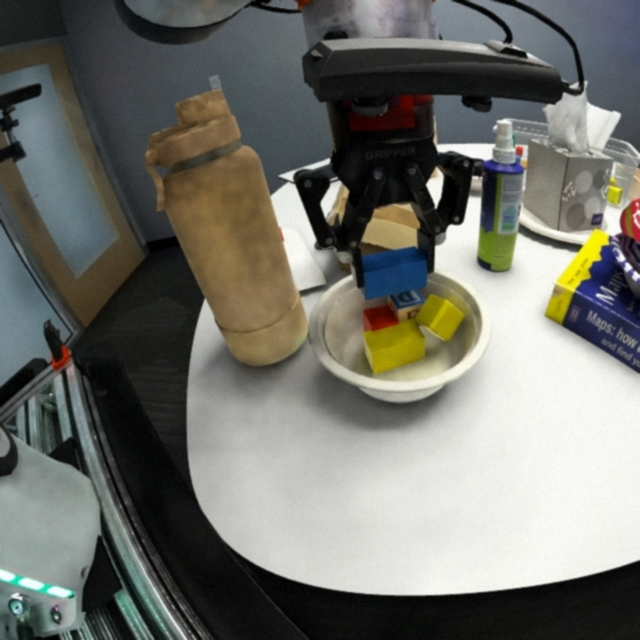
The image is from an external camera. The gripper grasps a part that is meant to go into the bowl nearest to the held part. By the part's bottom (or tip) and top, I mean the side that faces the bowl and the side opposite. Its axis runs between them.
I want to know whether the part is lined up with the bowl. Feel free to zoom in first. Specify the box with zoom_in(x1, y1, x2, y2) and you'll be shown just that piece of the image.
zoom_in(260, 140, 560, 440)
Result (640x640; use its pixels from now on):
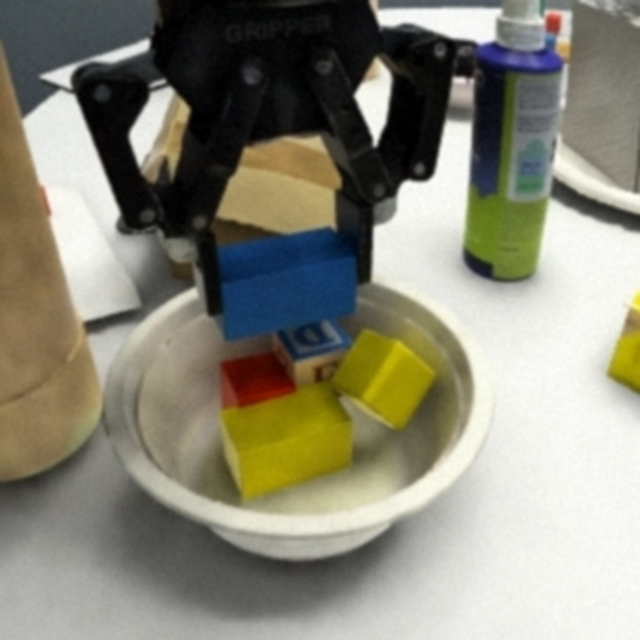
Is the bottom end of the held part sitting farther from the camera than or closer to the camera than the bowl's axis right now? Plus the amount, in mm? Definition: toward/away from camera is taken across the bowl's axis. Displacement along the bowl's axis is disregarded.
Farther, 37 mm
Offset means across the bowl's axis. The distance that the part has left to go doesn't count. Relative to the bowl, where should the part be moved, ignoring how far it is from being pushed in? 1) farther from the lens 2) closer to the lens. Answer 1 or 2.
2
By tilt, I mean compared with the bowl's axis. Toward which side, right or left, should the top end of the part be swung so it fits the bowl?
left
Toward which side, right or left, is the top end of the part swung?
right
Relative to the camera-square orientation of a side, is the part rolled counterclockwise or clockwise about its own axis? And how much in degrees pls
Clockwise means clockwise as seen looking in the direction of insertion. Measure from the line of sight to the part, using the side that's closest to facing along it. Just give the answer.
Counterclockwise, 20°
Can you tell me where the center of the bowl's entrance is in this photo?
(297, 371)
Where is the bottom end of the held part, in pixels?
(280, 310)
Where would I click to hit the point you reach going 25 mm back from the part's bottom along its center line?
(280, 260)
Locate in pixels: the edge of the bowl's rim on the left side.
(124, 379)
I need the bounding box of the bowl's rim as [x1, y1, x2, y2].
[123, 272, 472, 513]
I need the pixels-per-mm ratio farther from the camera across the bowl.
1.7
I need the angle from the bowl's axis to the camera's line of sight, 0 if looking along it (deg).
49°
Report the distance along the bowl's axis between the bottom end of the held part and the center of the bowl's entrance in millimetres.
3 mm
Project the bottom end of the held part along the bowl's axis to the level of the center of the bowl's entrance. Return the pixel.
(281, 316)
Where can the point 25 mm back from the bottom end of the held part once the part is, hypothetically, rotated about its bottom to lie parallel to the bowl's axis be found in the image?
(277, 261)
